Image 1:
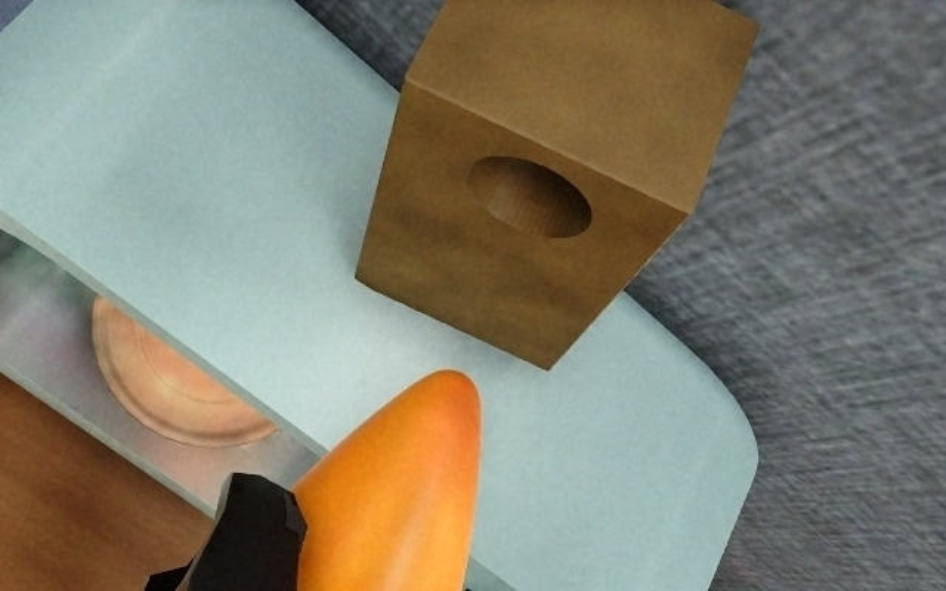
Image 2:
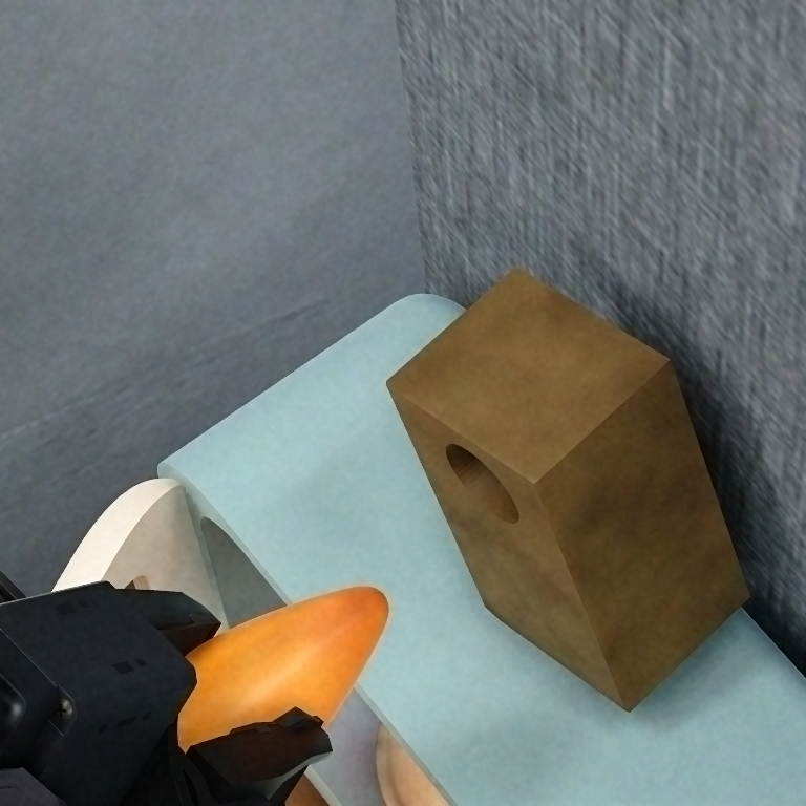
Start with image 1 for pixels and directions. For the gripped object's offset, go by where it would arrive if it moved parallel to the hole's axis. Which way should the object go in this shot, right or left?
It should go left.
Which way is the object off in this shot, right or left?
It's off to the right.
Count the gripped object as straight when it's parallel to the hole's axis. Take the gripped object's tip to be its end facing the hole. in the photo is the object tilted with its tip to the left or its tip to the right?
right
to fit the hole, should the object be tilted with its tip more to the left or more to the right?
left
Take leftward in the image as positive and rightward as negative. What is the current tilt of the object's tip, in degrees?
-4°
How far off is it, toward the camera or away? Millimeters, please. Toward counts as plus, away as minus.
-3.1 mm
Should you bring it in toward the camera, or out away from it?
In toward the camera
